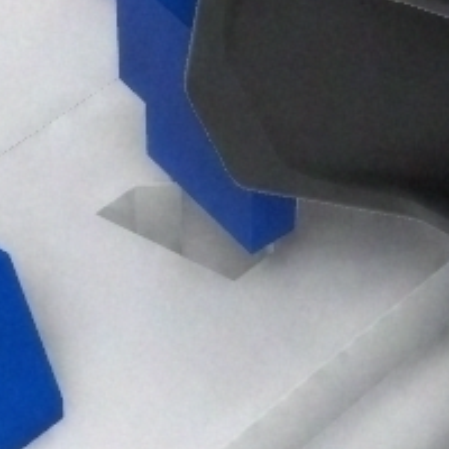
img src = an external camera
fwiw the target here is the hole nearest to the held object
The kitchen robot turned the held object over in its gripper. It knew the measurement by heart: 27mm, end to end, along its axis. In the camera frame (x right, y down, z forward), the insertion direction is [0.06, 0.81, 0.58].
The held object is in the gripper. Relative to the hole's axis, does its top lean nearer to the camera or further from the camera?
nearer

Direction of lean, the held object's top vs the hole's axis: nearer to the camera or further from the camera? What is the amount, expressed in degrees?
14 deg nearer

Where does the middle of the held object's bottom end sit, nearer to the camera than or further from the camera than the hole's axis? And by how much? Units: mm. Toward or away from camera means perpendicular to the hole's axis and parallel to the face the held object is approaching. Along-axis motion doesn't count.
6 mm nearer

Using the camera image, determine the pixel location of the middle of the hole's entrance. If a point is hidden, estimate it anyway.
(193, 223)

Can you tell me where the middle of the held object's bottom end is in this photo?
(230, 183)

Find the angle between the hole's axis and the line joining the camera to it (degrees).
54

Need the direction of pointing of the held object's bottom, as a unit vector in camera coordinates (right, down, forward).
[0.08, 0.64, 0.76]

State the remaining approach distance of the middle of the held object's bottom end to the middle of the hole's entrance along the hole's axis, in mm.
9 mm

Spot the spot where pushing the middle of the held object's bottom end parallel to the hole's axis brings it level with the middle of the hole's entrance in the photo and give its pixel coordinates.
(230, 257)
